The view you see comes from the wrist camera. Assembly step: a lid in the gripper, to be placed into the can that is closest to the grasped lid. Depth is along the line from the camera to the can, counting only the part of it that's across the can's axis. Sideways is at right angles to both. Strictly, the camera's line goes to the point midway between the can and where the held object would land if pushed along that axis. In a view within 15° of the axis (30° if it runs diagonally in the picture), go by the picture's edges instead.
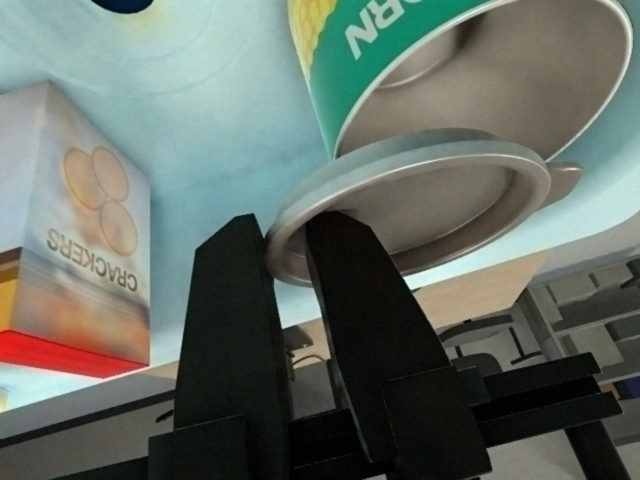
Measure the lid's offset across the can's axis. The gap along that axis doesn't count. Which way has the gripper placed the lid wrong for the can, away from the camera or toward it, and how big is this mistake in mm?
Away from the camera, 5 mm.
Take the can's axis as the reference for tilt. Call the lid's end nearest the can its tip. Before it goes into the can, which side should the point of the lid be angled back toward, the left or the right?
It should be angled back toward the left.
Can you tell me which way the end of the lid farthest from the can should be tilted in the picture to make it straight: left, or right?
Right
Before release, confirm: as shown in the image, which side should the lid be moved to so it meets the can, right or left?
Right
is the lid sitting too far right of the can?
no
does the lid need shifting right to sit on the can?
yes
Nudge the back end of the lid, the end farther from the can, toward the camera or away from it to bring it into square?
Toward the camera
